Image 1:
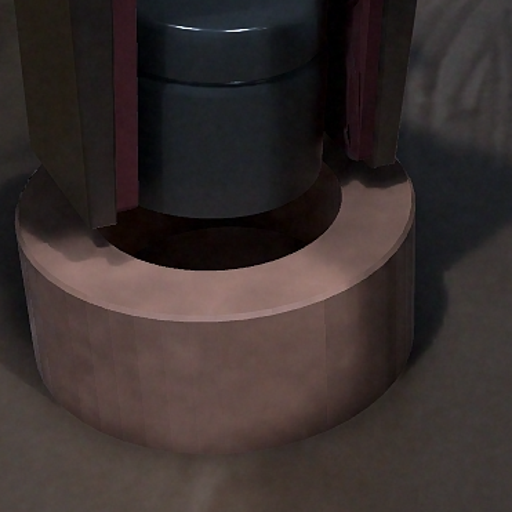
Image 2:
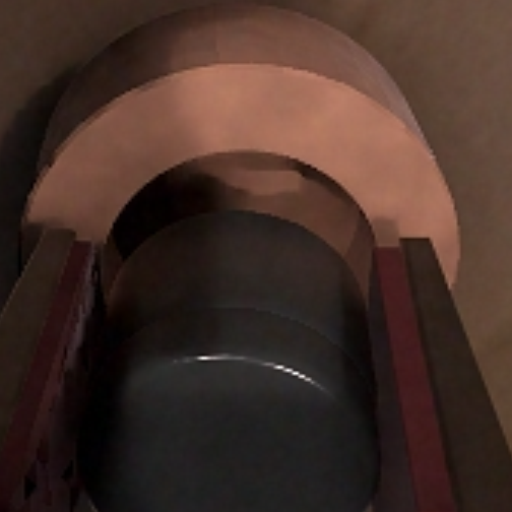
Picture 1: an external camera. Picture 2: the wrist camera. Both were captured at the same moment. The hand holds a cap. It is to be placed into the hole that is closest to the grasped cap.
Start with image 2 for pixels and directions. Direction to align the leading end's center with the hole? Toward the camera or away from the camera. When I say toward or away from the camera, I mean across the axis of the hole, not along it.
toward
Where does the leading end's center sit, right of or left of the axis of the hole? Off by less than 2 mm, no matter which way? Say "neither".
neither
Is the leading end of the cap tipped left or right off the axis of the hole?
right
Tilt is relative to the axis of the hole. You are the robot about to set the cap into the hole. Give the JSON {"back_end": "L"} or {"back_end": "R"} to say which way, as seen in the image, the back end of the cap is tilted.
{"back_end": "L"}
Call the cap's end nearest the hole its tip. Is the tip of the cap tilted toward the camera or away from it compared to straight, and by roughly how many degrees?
Away from the camera, 2°
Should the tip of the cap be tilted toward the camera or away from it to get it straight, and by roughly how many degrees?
Toward the camera, 2°
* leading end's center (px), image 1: [206, 155]
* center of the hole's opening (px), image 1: [217, 198]
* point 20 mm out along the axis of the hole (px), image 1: [207, 68]
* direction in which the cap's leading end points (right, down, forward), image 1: [-0.10, 0.81, 0.57]
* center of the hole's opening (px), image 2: [240, 277]
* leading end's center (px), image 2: [236, 326]
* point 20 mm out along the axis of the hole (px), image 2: [250, 378]
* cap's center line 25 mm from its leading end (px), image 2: [228, 464]
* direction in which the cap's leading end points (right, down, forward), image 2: [0.03, -0.52, 0.86]
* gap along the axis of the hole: 4.2 mm
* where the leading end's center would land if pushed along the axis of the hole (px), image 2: [235, 306]
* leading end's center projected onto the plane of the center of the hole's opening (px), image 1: [208, 182]
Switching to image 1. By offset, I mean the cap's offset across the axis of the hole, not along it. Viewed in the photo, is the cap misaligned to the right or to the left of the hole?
Left
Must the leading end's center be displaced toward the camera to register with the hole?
yes
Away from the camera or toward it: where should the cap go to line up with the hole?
Toward it
